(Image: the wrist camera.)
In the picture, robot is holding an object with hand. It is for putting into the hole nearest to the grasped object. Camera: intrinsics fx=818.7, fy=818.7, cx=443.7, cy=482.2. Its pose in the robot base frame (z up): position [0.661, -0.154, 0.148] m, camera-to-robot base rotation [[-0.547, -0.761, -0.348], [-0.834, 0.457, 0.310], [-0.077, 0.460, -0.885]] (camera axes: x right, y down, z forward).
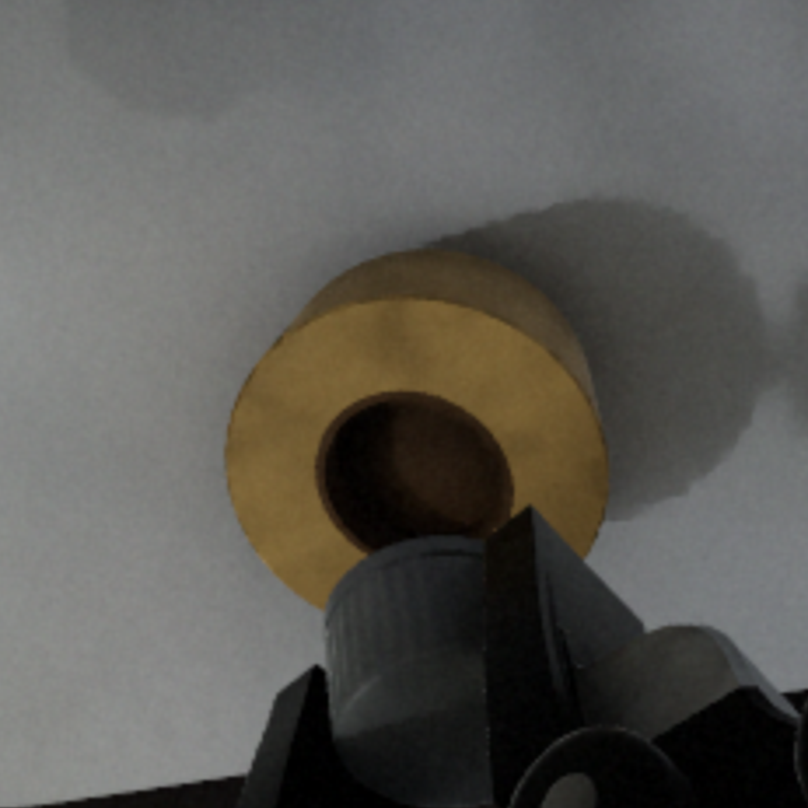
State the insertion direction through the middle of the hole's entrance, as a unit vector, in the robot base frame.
[0.00, 0.00, -1.00]
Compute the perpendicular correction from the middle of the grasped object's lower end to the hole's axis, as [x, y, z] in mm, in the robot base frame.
[3.9, 5.6, 0.0]
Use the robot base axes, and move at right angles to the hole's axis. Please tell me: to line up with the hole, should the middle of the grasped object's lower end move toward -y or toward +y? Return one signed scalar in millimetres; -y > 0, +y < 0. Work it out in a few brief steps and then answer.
Move to the right ≈ -6.8 mm, along [-0.68, -0.73, 0.00]
Move away from the viewer ≈ 1.0 mm, along [-0.73, 0.68, 0.00]
y: -6.8 × -0.73 + 1.0 × 0.68 = 5.6 mm
Final answer: -5.6
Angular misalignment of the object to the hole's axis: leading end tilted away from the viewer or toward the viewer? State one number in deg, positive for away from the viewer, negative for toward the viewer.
-9
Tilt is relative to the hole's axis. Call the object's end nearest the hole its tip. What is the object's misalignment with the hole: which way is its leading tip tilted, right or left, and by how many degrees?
Left, 15 degrees
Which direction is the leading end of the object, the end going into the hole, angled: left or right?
left
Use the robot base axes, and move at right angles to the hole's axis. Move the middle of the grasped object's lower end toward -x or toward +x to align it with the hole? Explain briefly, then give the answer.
Move to the right ≈ -6.8 mm, along [-0.68, -0.73, 0.00]
Move away from the viewer ≈ 1.0 mm, along [-0.73, 0.68, 0.00]
x: -6.8 × -0.68 + 1.0 × -0.73 = 3.9 mm
Final answer: +x
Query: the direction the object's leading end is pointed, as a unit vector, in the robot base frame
[0.28, 0.09, -0.96]
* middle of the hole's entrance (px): (414, 486)
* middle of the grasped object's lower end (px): (438, 622)
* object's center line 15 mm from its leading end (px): (459, 725)
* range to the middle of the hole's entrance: 13.2 cm
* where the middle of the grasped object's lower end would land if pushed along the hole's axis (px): (456, 488)
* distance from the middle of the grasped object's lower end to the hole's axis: 6.8 mm
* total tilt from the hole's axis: 17 degrees
